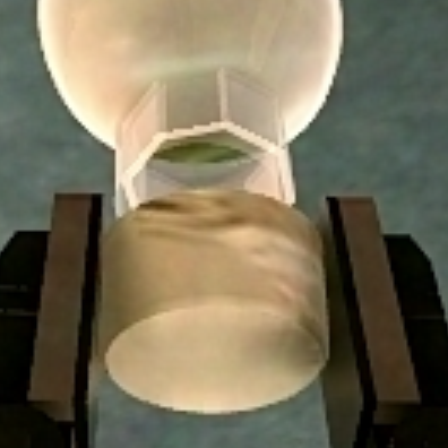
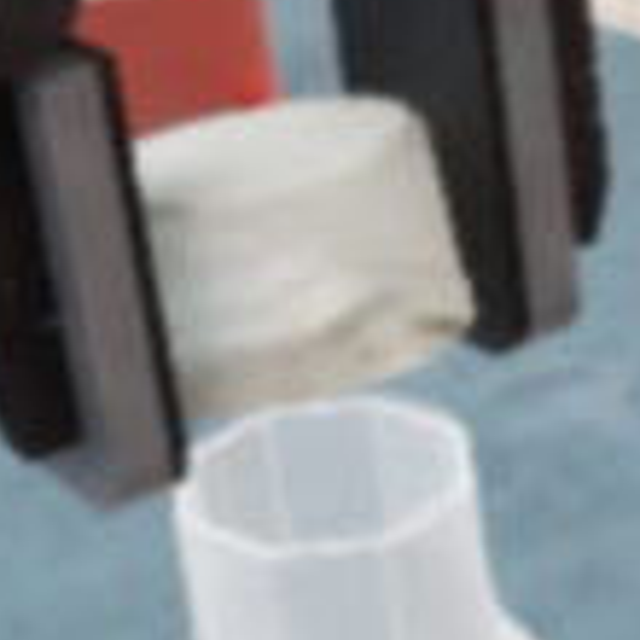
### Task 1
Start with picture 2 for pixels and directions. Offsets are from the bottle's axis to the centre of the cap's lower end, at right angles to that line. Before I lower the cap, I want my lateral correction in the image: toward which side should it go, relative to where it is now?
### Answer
The right.

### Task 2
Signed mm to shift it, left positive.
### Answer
-1.5 mm

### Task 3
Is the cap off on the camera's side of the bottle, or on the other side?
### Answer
the other side

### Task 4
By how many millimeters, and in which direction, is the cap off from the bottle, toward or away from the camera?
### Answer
2.5 mm away from the camera

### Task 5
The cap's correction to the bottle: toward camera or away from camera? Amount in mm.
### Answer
Toward camera, 2.5 mm.

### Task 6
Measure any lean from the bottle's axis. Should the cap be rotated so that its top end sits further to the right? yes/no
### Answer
yes

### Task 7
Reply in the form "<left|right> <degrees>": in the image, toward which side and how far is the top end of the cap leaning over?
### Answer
left 4

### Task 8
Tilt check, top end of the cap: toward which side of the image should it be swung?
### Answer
Right

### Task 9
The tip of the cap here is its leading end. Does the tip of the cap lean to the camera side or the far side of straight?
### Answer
It leans to the camera side, by 10°.

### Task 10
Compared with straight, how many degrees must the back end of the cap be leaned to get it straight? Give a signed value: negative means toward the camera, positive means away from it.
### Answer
-10°

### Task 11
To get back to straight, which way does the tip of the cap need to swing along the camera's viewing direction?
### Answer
Away from the camera
